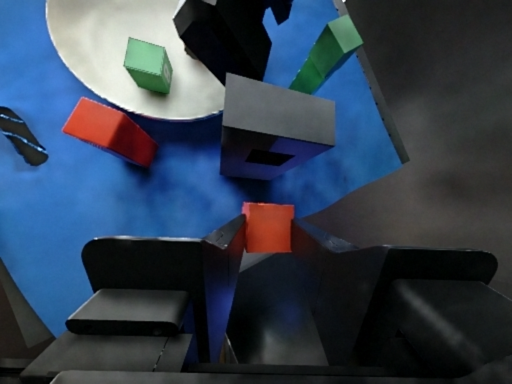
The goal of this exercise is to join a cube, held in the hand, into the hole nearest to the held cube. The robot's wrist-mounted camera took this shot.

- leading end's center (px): (266, 203)
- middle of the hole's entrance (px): (268, 159)
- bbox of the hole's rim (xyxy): [244, 148, 295, 166]
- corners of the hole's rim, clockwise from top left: (252, 148), (295, 155), (279, 166), (244, 161)
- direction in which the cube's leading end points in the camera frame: [0.06, -1.00, 0.06]

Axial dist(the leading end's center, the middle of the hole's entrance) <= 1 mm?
no
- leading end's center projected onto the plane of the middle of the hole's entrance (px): (268, 159)
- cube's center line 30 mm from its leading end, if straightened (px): (264, 246)

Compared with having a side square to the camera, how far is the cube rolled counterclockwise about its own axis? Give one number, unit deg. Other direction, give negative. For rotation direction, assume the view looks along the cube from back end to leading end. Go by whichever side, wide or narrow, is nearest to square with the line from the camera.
-17.2

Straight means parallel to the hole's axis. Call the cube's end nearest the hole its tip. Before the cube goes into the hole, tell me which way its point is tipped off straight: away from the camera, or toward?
Toward

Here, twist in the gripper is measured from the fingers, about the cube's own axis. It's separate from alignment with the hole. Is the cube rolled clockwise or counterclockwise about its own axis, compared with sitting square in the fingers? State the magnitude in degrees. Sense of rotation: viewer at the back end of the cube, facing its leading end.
clockwise, 12.2°

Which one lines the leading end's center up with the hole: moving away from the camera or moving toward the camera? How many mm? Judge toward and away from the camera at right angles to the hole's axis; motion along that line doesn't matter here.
Unclear from this view: probably between 7 mm toward and 3 mm away. I'd look again from closer, or from another side.
